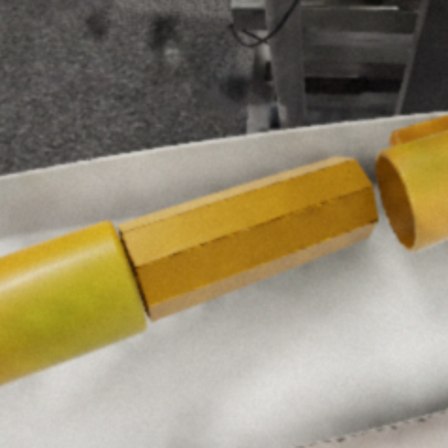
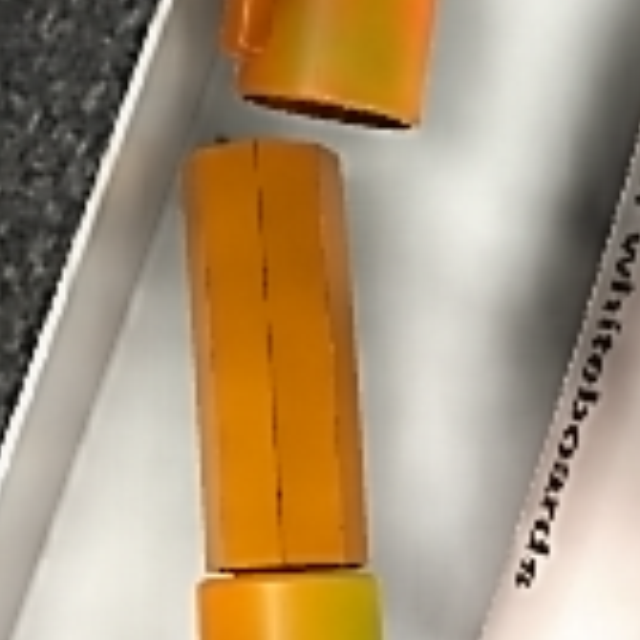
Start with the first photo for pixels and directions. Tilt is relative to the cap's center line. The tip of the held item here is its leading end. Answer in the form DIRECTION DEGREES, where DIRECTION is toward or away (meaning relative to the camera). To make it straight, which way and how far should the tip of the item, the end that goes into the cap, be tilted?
toward 18
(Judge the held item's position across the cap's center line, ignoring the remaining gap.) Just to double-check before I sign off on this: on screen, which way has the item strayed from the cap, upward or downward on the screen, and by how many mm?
Upward, 3 mm
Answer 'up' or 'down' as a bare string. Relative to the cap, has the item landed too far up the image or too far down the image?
up
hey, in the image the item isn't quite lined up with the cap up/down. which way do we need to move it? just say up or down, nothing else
down
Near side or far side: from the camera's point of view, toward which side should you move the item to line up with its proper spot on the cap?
Near side
